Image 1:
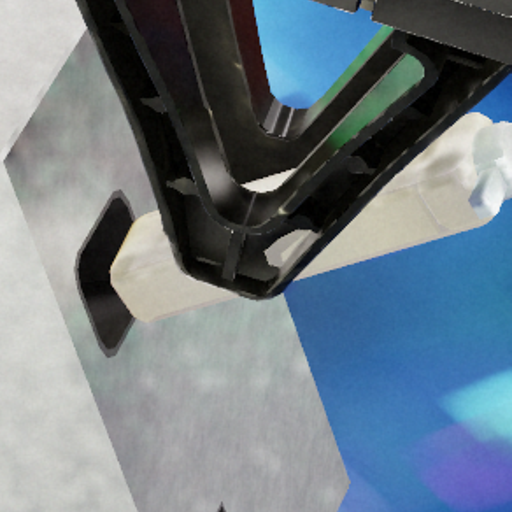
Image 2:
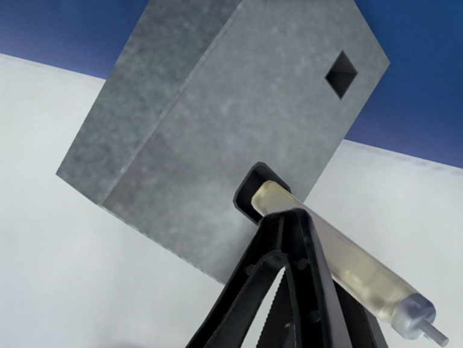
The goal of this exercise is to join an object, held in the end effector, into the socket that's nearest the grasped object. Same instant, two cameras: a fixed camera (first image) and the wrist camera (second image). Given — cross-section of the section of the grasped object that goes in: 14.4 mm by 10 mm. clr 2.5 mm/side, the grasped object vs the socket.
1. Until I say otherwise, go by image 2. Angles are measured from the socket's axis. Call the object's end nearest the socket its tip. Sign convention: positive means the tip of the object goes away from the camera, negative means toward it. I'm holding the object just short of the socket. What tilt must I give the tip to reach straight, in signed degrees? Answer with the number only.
-2.3
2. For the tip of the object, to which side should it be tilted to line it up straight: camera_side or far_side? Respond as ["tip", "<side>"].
["tip", "camera_side"]
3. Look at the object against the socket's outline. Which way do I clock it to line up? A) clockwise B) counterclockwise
A
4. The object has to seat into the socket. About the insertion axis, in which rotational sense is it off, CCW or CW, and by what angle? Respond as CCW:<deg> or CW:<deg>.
CCW:3.5
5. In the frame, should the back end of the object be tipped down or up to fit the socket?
up
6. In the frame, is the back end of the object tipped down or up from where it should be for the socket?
down
